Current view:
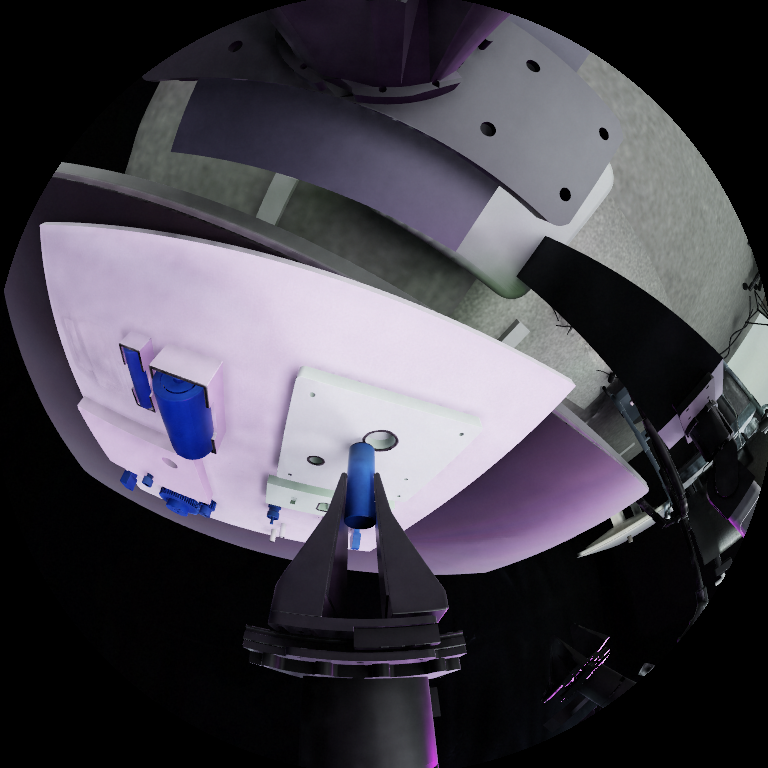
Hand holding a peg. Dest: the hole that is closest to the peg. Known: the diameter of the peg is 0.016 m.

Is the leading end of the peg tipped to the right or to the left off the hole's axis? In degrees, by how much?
1° left

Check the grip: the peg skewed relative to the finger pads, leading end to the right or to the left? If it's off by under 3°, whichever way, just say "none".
none

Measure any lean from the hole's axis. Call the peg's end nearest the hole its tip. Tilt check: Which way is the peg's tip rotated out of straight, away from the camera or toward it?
The tip is rotated 8° away from the camera.

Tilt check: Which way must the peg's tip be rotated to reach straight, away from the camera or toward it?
The tip must be rotated 8° toward the camera.

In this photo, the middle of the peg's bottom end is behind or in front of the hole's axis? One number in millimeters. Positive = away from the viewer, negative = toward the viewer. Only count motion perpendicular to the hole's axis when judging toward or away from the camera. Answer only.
+6.8

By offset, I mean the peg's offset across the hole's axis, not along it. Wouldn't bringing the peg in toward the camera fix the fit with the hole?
Yes

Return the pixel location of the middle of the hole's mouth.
[380, 441]

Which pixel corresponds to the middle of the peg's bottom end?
[361, 450]

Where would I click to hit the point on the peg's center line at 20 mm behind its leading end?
[361, 476]

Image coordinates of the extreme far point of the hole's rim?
[379, 449]

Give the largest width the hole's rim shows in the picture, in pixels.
30

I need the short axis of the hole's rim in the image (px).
18

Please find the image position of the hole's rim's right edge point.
[395, 441]

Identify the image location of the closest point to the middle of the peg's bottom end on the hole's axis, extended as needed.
[380, 444]

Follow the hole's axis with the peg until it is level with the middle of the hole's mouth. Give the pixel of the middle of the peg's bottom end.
[361, 447]

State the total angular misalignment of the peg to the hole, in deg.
8

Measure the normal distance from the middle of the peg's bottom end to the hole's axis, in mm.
13.1
